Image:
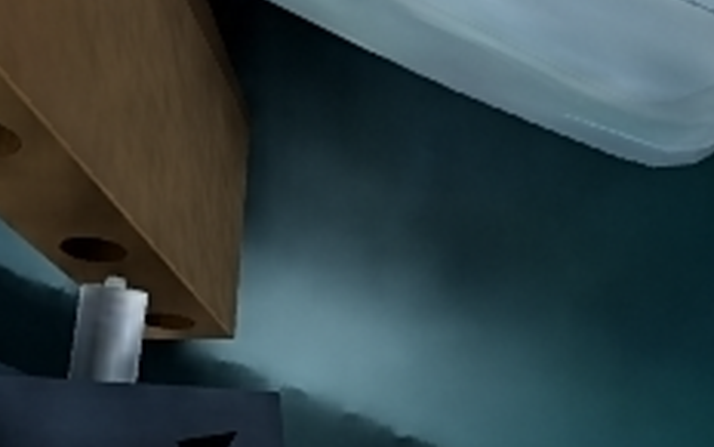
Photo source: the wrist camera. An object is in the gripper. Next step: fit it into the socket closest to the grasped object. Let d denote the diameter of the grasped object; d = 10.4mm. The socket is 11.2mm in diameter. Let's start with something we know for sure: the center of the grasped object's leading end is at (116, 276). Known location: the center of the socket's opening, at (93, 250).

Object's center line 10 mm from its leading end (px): (107, 340)
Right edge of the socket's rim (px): (128, 254)
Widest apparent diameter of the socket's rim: 69 px
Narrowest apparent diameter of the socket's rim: 23 px
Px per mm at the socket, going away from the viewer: 2.1
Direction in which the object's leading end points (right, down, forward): [0.13, -0.98, 0.13]
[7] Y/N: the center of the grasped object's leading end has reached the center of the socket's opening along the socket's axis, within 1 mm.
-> No
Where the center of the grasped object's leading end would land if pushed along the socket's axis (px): (120, 244)
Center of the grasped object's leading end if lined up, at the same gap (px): (89, 282)
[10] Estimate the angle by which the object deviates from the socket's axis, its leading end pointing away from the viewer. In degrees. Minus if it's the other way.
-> -15
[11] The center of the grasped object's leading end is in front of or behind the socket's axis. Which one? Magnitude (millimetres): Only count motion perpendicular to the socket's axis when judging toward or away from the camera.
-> 4 mm in front
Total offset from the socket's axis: 6 mm
